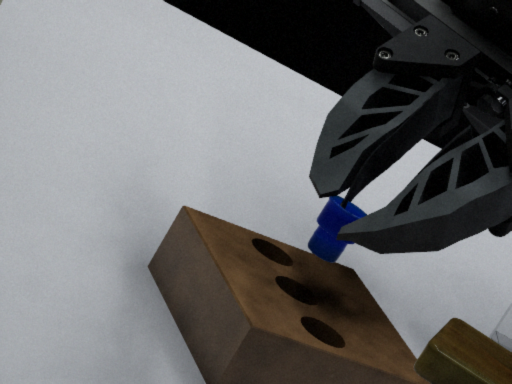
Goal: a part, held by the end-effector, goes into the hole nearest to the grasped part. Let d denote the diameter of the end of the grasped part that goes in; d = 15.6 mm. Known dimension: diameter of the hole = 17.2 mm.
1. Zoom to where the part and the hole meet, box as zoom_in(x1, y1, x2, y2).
zoom_in(210, 170, 380, 340)
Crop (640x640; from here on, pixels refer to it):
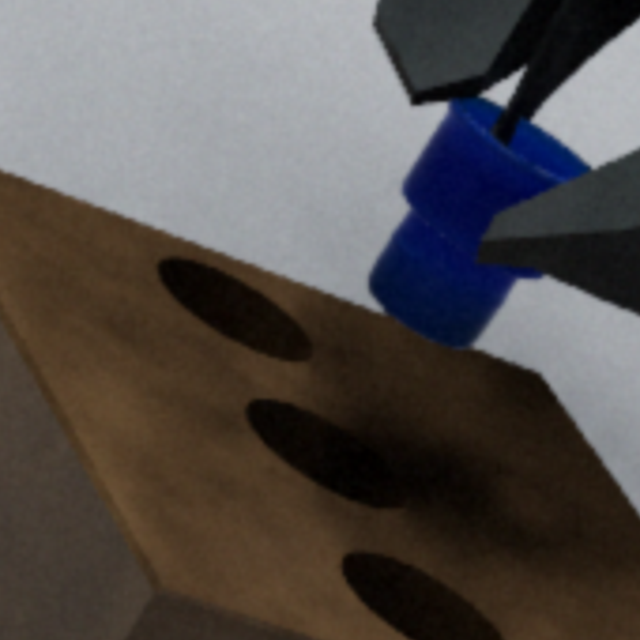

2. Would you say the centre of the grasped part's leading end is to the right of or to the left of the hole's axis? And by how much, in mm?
0.4 mm right

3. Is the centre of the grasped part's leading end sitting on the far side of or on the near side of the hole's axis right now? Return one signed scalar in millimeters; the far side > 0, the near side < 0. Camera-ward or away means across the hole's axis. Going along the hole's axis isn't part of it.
0.9

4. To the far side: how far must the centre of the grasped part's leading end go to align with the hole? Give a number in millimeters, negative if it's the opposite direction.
-0.9

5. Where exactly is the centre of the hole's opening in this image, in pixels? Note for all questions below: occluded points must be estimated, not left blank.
(326, 453)

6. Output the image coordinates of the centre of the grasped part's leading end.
(415, 319)

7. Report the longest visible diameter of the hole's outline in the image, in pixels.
186

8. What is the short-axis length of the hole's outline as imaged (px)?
60

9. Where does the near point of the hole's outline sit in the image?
(310, 479)

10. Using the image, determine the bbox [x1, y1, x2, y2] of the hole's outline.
[245, 398, 407, 509]

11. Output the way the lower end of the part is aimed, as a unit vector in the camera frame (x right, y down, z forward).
[-0.52, 0.82, 0.23]

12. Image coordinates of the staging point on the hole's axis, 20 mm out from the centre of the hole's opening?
(436, 276)

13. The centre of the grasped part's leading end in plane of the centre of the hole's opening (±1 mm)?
no

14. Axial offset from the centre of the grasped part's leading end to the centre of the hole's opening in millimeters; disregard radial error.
15.2 mm

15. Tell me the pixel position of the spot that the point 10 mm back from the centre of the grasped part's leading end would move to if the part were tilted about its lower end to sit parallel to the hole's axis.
(470, 229)

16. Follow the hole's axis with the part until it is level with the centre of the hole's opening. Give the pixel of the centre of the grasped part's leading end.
(332, 453)

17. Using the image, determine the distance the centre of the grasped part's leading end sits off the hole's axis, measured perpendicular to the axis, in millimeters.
1.0
